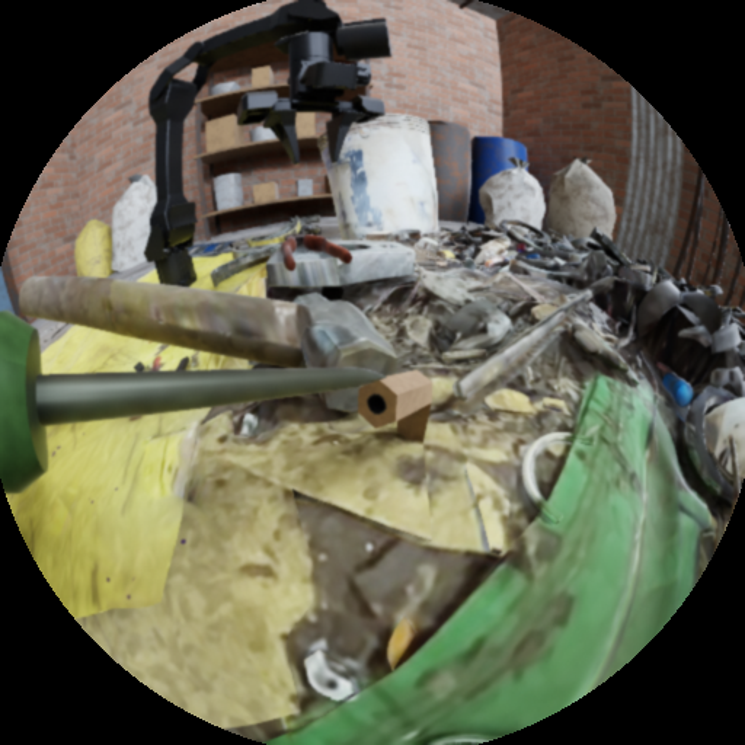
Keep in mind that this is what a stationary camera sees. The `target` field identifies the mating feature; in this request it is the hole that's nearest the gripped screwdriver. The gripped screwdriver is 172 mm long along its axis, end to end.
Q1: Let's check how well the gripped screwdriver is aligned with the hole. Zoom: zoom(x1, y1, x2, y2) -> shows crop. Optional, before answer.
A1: zoom(310, 290, 460, 440)
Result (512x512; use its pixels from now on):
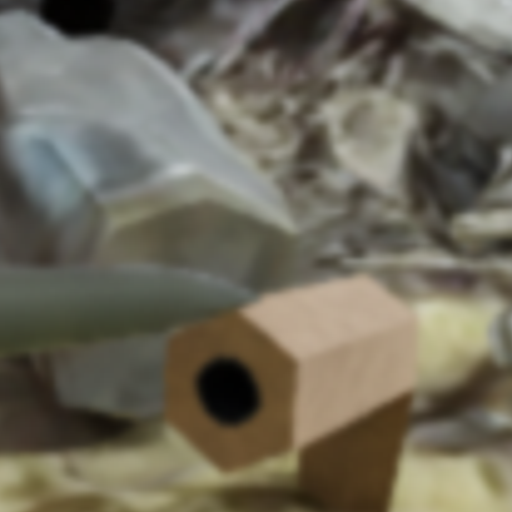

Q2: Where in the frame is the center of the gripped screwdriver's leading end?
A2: (239, 293)

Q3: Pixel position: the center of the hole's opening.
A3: (227, 391)

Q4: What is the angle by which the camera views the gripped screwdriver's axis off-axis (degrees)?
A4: 25

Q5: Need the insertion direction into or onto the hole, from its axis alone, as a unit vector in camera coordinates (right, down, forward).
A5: [0.55, -0.09, 0.83]

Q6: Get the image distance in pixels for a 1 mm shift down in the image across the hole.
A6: 10.8

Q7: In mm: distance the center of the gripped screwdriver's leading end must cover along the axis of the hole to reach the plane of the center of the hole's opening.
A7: 6.1 mm

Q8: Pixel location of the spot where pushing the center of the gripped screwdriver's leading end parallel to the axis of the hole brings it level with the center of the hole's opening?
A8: (276, 286)

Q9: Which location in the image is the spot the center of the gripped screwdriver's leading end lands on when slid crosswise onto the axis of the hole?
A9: (189, 405)

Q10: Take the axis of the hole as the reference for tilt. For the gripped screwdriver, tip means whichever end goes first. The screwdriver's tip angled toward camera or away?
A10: away

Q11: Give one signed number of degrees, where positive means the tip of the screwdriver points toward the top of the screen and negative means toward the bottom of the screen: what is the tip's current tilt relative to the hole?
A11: -2

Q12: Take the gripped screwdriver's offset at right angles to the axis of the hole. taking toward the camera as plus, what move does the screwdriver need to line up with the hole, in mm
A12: -8.0 mm

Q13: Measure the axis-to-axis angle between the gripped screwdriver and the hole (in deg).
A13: 8
